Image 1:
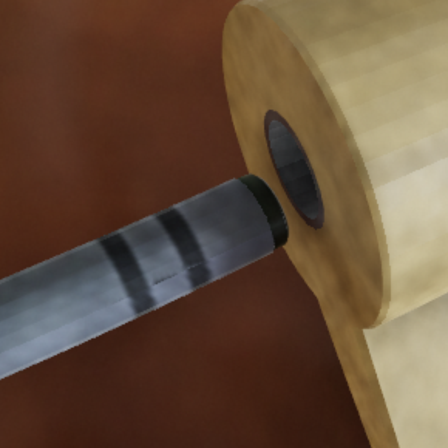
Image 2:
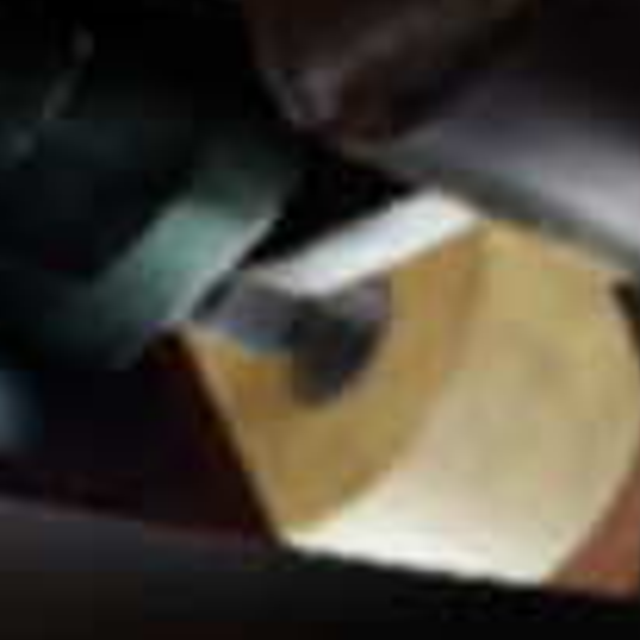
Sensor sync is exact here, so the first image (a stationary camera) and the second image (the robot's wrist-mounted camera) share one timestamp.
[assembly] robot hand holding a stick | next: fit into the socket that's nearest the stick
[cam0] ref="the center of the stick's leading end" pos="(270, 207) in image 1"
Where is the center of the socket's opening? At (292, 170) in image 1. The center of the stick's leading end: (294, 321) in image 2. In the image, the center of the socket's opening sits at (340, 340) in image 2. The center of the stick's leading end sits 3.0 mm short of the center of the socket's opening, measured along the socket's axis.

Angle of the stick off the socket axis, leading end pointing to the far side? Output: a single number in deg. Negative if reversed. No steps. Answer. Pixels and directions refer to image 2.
0.9

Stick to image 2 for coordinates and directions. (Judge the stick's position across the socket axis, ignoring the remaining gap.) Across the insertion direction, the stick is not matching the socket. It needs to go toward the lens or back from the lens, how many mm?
Toward the lens, 2.8 mm.

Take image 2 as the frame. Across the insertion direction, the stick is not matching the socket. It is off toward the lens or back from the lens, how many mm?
Back from the lens, 2.8 mm.

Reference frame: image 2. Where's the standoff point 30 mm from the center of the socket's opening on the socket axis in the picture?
(36, 166)

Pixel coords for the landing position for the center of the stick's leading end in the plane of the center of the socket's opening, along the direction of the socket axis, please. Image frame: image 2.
(321, 336)

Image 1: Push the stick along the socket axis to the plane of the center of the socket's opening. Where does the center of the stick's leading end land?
(298, 196)

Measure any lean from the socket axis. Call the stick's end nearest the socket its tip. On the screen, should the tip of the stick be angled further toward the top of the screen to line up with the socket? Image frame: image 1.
No

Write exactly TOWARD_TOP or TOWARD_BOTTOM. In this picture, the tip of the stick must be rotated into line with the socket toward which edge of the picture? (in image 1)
TOWARD_BOTTOM
